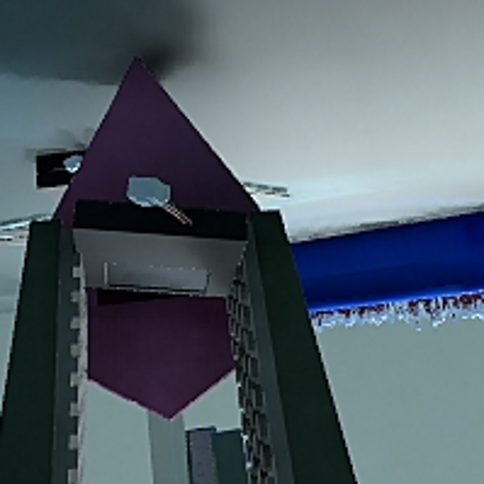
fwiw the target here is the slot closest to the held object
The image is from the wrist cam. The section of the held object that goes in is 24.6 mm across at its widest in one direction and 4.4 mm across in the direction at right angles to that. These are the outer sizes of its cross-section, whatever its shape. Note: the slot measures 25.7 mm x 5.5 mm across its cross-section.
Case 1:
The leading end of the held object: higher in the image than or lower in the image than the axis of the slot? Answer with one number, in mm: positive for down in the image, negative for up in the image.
0
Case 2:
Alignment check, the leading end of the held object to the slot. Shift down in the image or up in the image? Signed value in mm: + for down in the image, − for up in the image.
0
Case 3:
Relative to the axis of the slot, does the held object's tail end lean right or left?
right
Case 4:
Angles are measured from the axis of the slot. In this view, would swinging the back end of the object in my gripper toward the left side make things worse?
No
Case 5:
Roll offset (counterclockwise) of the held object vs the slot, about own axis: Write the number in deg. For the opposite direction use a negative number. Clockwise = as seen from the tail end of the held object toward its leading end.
-10
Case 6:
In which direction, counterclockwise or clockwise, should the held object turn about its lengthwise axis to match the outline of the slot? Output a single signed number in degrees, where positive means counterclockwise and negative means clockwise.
10
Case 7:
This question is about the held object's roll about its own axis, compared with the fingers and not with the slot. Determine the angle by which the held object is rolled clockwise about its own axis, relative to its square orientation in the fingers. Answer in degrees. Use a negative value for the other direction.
7
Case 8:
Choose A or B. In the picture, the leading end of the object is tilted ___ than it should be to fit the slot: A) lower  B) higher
A
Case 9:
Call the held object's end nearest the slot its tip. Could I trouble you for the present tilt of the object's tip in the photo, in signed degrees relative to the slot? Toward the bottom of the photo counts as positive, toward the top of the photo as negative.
+12°
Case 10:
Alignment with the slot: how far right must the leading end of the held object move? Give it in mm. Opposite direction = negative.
0
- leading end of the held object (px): (156, 278)
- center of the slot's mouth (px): (157, 282)
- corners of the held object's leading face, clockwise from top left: (85, 260), (229, 271), (228, 297), (82, 286)
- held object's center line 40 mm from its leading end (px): (162, 195)
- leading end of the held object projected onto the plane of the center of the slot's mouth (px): (159, 280)
